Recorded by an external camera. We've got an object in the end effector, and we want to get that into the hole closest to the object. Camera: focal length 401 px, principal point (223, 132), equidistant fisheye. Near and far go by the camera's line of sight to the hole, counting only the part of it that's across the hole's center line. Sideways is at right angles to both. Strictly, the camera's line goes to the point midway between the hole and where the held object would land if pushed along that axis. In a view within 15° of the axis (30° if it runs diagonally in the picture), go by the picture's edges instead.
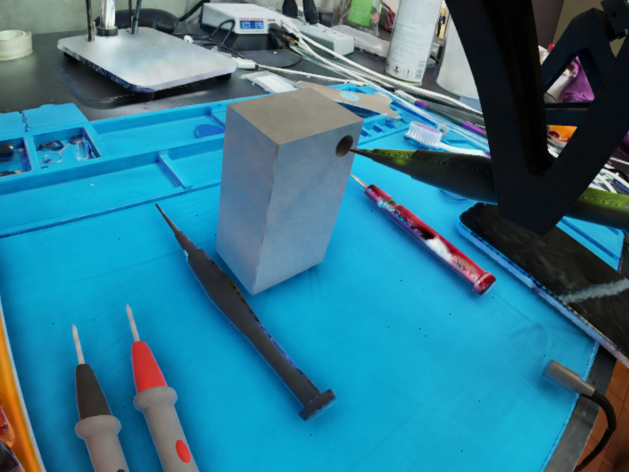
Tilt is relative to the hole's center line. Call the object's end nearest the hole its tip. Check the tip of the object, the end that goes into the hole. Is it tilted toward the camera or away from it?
Away from it
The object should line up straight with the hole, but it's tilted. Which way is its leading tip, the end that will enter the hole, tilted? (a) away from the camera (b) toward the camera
a
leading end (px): (350, 149)
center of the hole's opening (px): (344, 146)
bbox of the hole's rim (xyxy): [335, 134, 353, 157]
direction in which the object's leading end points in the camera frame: [-0.52, -0.14, 0.85]
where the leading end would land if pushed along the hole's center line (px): (344, 145)
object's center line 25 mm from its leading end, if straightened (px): (403, 187)
